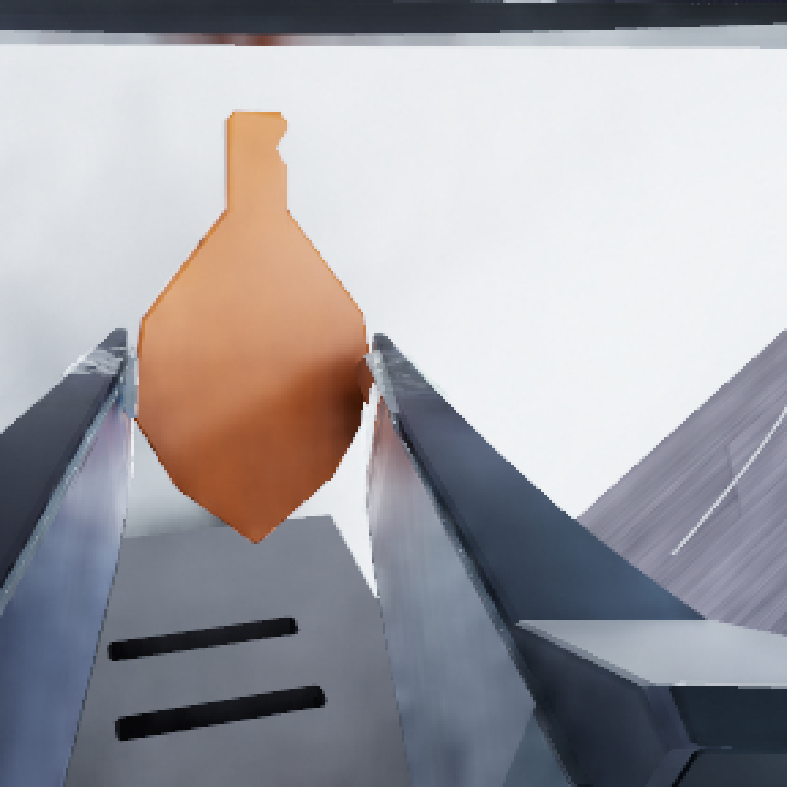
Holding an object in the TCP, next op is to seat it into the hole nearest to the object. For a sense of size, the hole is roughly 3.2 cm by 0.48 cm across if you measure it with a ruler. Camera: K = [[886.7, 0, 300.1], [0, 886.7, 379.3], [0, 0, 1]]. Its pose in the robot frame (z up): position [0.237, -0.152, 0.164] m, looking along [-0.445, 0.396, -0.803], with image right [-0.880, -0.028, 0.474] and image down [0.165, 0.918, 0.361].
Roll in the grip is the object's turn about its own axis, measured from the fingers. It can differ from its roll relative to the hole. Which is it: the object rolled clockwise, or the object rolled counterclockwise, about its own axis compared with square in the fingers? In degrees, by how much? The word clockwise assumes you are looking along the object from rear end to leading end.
counterclockwise, 12°
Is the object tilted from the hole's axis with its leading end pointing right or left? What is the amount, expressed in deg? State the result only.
0°
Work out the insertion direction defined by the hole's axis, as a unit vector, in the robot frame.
[0.00, 1.00, 0.00]
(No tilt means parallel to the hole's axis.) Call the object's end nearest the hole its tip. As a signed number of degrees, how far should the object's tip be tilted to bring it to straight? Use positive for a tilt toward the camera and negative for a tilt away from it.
-12°
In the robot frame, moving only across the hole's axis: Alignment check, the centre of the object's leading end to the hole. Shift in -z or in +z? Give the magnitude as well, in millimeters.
-z, 0.5 mm
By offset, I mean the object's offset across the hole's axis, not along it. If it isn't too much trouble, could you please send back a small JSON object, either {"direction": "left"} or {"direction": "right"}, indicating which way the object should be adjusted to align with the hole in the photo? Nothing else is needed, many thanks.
{"direction": "left"}
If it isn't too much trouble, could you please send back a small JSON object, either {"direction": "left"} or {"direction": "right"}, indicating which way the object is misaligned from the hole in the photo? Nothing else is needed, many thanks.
{"direction": "right"}
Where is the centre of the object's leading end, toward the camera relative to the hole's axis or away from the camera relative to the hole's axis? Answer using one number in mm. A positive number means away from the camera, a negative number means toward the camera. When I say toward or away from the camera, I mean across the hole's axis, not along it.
+1.6
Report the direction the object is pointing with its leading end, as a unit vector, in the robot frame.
[0.08, 0.98, 0.20]
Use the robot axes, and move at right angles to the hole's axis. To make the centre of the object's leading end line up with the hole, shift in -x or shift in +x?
+x
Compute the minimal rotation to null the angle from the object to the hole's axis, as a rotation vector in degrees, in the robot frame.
[-11, 0, 5]
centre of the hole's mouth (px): (222, 711)
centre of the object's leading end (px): (255, 540)
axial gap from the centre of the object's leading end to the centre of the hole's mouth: 29.6 mm
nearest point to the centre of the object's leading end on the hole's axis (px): (221, 546)
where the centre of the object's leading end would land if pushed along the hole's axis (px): (253, 703)
